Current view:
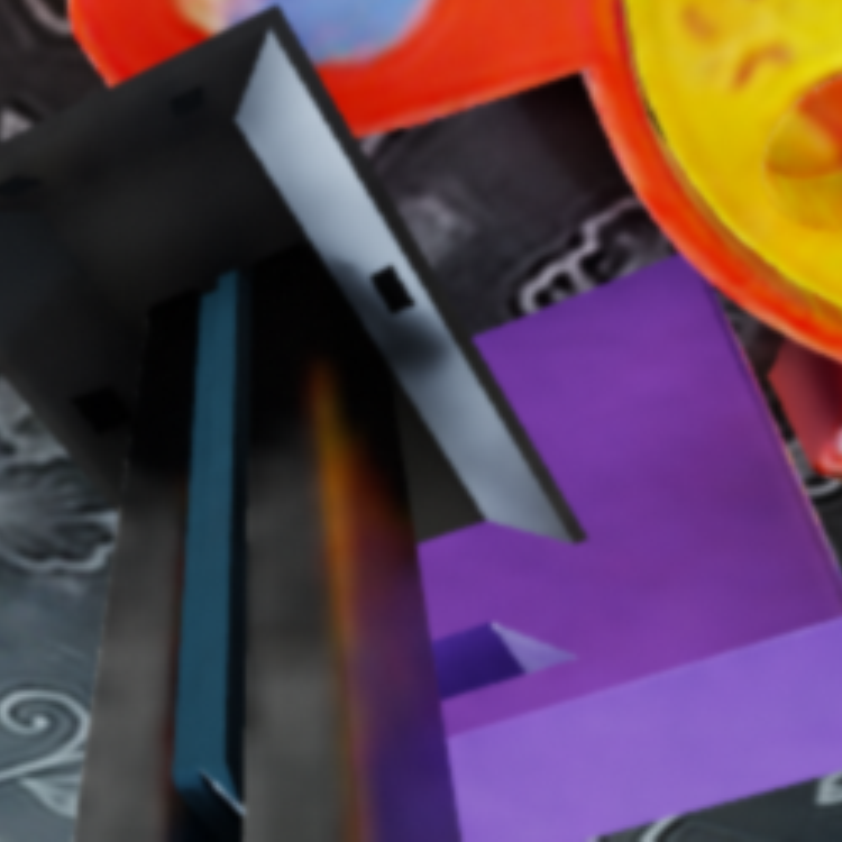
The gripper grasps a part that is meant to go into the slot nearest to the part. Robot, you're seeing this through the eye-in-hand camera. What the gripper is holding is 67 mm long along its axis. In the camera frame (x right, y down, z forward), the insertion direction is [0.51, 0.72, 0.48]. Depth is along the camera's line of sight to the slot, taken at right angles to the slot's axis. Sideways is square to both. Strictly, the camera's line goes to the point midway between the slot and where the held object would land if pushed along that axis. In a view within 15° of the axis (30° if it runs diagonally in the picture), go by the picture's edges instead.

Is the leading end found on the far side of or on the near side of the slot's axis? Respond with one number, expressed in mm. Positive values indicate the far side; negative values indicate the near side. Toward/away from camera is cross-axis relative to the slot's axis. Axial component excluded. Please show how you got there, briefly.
Leading end at (402, 571), slot at (413, 677)
Gap along the axis ≈ 25.6 mm
Pushed straight in, it lands at (498, 701)
Its miss has a component of 71.2 px to the near side
Scale that way ≈ 6.68 px/mm
Offset = 71.2 / 6.68 = 10.7 mm
Answer: -10.7
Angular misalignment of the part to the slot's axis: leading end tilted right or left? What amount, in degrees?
1° left
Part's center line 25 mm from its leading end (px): (294, 417)
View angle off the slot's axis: 42°
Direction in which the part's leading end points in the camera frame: [0.50, 0.73, 0.46]
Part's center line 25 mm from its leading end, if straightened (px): (291, 422)
